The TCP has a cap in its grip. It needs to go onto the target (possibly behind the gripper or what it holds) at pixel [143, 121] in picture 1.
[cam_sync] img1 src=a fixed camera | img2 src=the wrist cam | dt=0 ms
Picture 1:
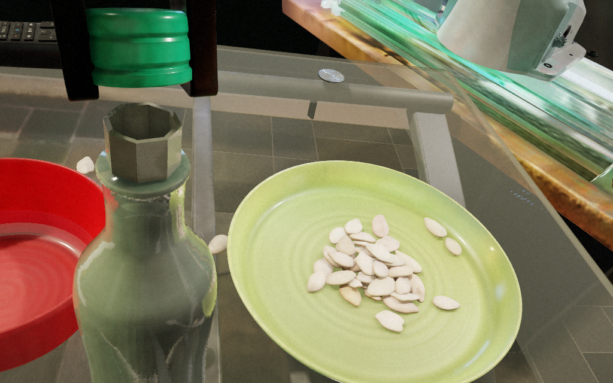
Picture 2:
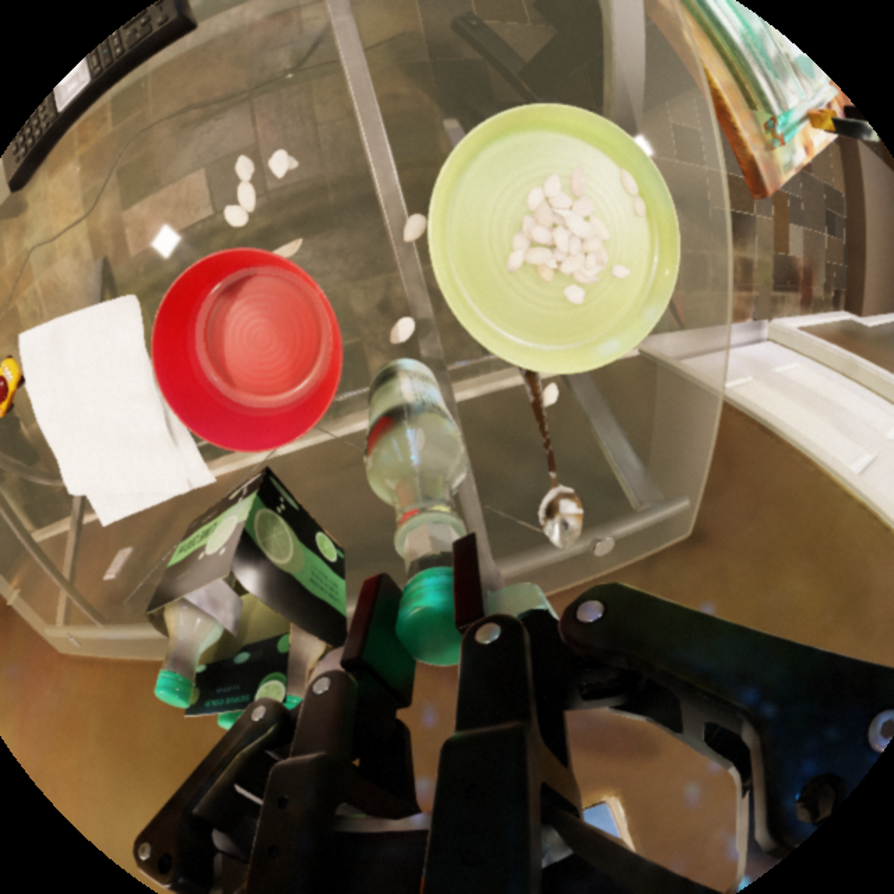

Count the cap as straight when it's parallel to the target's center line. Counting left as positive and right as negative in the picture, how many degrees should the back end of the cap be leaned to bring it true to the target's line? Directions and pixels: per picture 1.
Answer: -4°

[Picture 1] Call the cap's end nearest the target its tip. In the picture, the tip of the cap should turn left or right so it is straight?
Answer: left

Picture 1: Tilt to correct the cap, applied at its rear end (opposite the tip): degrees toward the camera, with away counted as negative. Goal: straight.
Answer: 20°
